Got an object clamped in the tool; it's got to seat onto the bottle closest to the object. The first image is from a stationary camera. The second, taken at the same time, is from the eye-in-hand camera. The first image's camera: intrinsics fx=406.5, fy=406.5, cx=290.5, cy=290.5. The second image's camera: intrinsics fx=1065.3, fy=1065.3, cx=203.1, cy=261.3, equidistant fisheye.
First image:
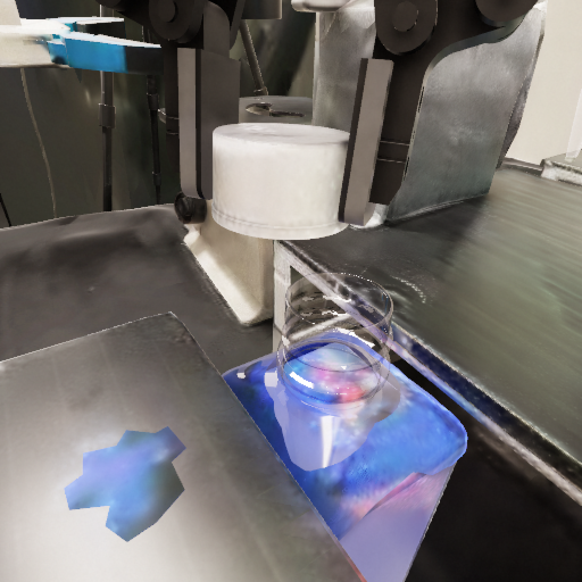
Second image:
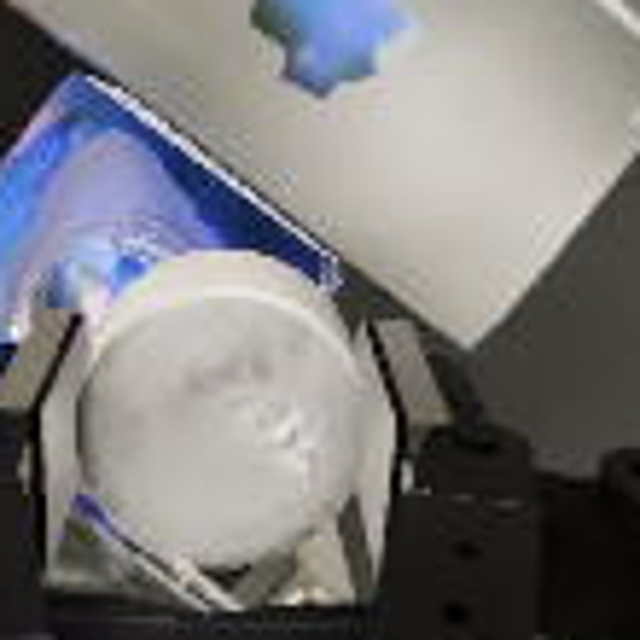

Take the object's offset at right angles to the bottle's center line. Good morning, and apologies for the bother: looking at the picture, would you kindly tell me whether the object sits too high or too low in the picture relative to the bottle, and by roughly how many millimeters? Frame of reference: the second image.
Too low, by 2 mm

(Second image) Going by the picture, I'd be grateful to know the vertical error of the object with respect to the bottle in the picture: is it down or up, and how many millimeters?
Down, 2 mm

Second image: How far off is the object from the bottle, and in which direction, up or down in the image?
2 mm down

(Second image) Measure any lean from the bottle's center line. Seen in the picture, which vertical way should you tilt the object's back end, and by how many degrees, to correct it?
Up, 5°

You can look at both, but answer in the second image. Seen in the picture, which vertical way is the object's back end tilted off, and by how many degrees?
Down, 5°

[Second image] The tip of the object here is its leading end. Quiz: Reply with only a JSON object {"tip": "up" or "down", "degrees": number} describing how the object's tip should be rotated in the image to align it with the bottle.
{"tip": "down", "degrees": 5}

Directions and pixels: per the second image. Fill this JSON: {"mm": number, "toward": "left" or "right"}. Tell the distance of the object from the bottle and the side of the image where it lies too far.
{"mm": 20, "toward": "right"}

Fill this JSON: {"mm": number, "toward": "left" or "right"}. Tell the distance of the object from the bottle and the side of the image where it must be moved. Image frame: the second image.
{"mm": 20, "toward": "left"}
